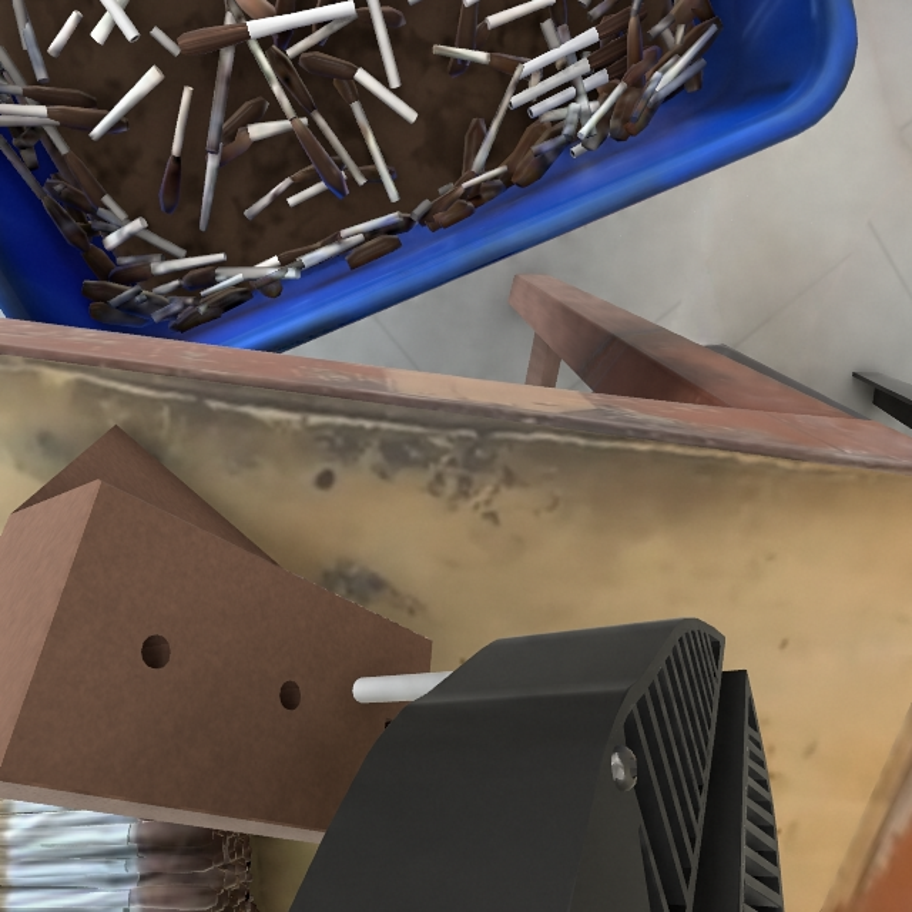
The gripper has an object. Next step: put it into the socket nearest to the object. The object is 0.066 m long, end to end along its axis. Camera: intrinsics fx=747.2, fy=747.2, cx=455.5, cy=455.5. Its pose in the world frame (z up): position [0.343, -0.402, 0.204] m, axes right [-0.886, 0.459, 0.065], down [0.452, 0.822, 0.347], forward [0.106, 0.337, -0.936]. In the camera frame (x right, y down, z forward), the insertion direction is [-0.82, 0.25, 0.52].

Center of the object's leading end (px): (360, 690)
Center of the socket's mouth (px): (290, 695)
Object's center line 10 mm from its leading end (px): (399, 687)
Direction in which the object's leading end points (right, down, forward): [-0.80, 0.22, 0.56]
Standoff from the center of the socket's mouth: 22.3 mm
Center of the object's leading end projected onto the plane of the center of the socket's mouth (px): (280, 699)
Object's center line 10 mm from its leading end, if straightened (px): (400, 685)

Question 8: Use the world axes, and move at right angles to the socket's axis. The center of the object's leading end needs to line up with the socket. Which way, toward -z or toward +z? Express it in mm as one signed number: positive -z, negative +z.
2.2

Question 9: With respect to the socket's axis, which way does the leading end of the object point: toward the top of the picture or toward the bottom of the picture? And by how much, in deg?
Up, 2°

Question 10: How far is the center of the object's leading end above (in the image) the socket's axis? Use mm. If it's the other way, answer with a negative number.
-0.5

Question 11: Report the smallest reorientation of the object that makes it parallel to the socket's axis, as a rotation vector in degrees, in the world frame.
[0, -3, 0]

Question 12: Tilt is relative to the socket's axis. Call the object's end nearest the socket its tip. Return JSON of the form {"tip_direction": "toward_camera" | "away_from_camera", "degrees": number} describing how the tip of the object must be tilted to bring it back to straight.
{"tip_direction": "toward_camera", "degrees": 2}

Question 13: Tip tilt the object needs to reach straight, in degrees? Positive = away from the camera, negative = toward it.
-2°

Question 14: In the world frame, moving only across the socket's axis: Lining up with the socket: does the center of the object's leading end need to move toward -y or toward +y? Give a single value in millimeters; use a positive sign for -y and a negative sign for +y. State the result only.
-1.5

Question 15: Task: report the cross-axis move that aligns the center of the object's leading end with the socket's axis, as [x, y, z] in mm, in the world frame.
[-1.1, 1.5, -2.2]

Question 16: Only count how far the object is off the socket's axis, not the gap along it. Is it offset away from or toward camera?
Toward

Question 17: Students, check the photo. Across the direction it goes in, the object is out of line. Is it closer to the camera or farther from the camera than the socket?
Closer
